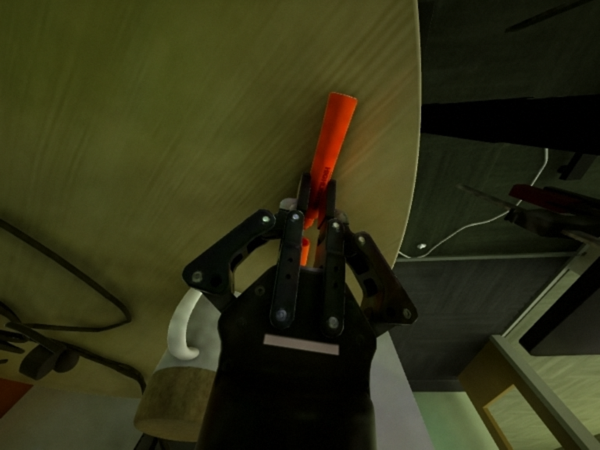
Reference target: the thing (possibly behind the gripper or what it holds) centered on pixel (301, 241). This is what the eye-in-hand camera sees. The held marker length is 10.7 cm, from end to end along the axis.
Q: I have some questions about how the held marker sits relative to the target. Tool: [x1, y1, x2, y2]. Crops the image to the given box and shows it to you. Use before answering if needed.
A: [260, 160, 360, 260]
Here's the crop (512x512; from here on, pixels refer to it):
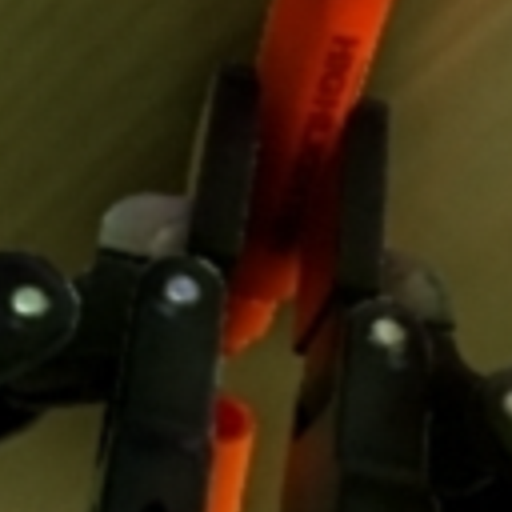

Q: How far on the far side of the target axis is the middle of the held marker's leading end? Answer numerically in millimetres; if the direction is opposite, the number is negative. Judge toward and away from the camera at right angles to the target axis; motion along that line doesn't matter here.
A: -2

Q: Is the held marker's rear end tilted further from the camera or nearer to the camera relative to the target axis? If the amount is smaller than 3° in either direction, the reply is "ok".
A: ok

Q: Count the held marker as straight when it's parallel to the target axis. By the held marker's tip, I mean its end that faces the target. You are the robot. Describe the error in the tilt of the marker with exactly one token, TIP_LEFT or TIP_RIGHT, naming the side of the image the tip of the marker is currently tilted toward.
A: TIP_LEFT

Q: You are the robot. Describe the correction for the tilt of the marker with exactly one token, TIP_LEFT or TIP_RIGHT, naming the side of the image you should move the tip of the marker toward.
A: TIP_RIGHT

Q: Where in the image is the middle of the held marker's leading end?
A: (223, 360)

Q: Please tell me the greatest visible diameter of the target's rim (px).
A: 62 px

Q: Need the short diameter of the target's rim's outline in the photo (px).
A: 37 px

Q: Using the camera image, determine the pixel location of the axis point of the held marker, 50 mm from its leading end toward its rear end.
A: (299, 103)

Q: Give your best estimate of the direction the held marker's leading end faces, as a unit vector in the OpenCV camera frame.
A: [-0.23, 0.81, 0.53]

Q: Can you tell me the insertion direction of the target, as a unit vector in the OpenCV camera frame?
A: [-0.12, 0.85, 0.52]

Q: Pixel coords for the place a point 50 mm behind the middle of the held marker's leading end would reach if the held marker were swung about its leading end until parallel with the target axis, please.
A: (263, 94)

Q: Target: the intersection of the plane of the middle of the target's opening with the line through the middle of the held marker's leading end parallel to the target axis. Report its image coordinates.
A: (213, 422)
